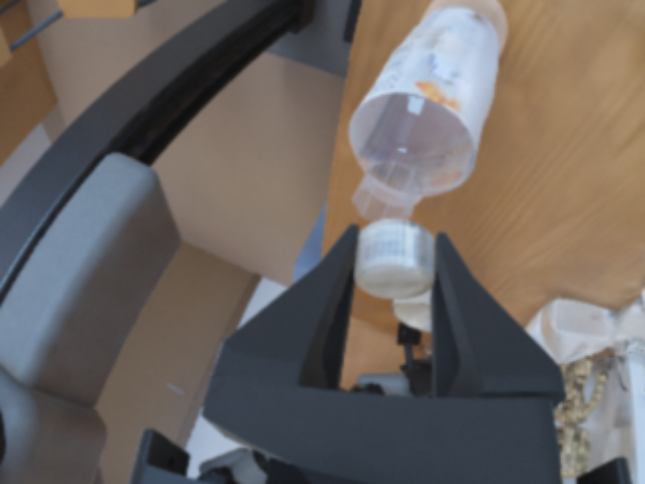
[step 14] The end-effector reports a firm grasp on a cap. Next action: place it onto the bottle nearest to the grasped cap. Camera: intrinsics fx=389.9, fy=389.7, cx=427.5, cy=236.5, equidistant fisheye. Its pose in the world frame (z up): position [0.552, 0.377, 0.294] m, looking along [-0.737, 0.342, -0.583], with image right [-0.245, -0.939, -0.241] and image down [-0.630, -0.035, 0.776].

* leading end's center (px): x=396, y=239
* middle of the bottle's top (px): x=380, y=208
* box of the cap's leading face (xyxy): [360, 217, 431, 257]
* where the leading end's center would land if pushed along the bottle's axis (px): x=402, y=222

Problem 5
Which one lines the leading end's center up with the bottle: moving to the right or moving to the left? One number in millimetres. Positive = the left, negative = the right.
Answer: 9.9

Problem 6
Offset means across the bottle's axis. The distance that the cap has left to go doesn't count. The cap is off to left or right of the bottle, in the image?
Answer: Right

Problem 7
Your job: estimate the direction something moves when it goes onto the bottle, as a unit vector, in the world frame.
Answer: [0.00, 0.00, -1.00]

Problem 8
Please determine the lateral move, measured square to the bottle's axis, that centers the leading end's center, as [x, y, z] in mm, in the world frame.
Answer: [7.9, 6.7, 0.0]

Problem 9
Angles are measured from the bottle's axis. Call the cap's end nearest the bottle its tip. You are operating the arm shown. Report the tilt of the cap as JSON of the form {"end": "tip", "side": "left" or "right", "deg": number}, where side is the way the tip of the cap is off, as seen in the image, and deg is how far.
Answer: {"end": "tip", "side": "left", "deg": 15}

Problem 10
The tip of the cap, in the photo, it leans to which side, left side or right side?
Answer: left
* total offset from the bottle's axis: 10.4 mm
